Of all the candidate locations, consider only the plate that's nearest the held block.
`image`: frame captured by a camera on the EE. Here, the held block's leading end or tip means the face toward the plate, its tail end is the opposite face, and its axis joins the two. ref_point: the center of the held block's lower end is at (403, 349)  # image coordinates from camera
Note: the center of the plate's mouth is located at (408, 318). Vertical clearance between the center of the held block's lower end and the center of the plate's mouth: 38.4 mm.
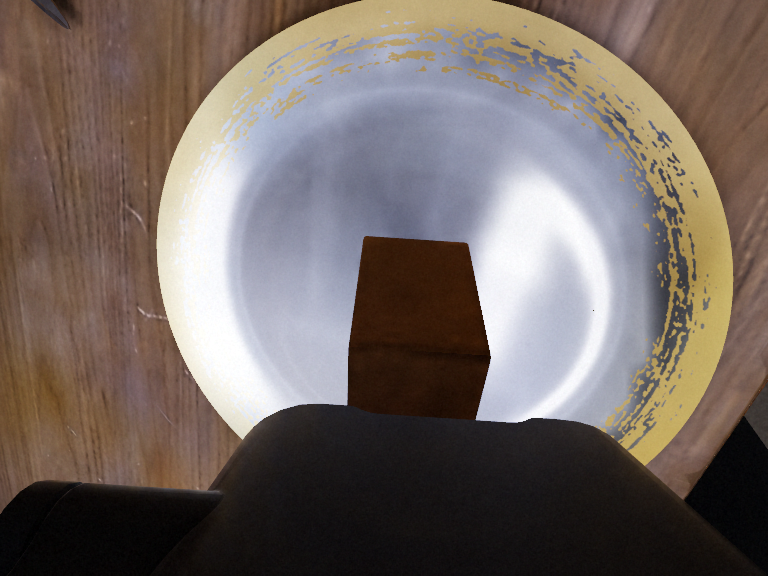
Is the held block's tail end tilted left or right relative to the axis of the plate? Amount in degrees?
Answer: 14° right
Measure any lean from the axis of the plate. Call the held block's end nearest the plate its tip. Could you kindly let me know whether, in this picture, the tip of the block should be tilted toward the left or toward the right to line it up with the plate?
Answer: The tip should be tilted toward the right.
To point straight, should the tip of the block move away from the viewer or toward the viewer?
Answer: away
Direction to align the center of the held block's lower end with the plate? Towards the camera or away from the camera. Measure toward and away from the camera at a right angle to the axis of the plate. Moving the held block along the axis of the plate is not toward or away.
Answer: Away
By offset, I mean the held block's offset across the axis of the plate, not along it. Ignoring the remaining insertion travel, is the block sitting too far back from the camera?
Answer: No.
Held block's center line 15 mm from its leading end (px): (403, 378)
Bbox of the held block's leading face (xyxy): [356, 233, 468, 434]
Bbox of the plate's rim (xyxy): [162, 5, 722, 524]
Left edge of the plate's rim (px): (163, 218)
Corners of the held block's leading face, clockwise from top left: (363, 233), (468, 240), (433, 434), (356, 429)
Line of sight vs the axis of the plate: 28°
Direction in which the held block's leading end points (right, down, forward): [0.04, -0.59, 0.81]
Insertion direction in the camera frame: [0.23, -0.38, 0.90]
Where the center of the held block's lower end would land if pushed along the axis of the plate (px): (420, 307)
